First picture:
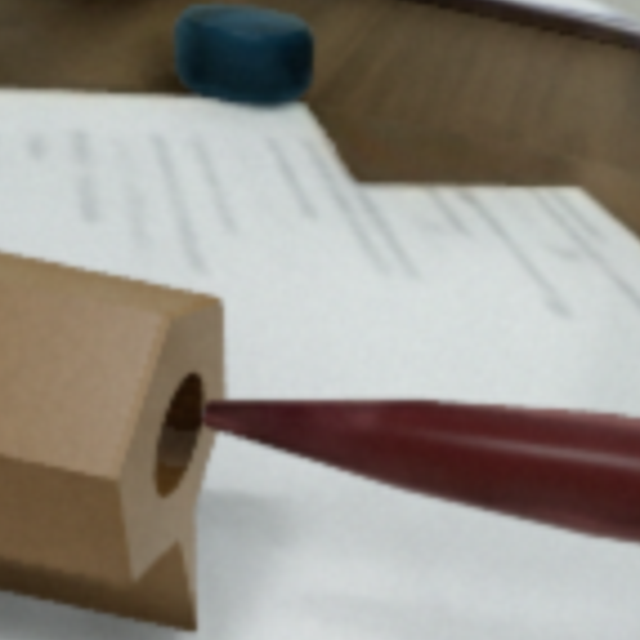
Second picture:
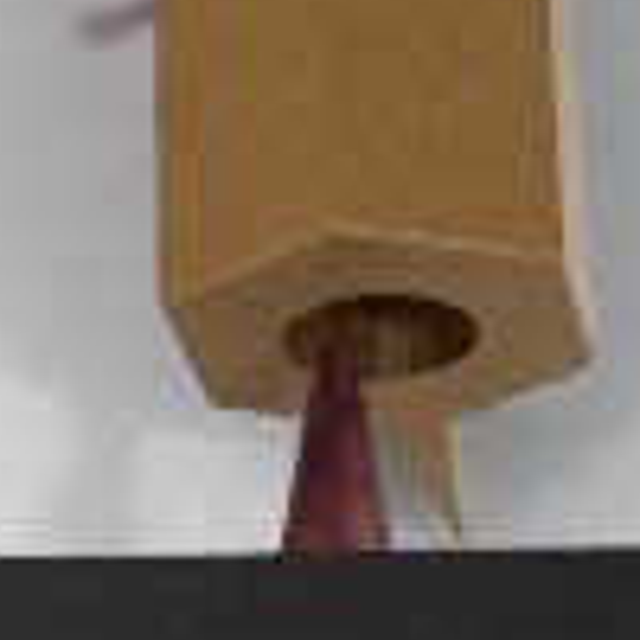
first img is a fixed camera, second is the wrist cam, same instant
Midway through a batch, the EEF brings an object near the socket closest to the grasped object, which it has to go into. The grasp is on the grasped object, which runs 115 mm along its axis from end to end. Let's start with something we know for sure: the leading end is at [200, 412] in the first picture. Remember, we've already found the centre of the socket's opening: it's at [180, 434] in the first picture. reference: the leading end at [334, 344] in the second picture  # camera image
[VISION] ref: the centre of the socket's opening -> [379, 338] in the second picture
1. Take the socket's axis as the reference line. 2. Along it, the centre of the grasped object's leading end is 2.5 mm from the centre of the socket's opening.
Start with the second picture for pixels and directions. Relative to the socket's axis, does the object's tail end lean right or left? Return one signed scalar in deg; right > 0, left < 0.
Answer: -1
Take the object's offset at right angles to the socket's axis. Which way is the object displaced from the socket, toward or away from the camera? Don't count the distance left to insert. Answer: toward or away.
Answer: toward
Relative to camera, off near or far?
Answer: Near
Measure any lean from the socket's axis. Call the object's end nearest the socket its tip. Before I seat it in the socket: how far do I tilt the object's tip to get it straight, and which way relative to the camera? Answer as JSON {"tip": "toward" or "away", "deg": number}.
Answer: {"tip": "toward", "deg": 5}
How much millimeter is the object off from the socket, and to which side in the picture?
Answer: 2.4 mm to the left
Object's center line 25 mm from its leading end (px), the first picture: [528, 462]
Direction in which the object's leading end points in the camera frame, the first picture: [-0.99, -0.15, 0.08]
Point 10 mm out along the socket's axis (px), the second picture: [385, 511]
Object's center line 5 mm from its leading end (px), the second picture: [335, 428]
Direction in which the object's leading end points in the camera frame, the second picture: [0.02, -0.86, 0.51]
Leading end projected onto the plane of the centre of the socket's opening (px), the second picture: [333, 301]
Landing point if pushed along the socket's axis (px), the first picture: [169, 405]
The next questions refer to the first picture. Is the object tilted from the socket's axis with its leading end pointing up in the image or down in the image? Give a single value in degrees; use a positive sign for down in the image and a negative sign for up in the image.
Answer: 3
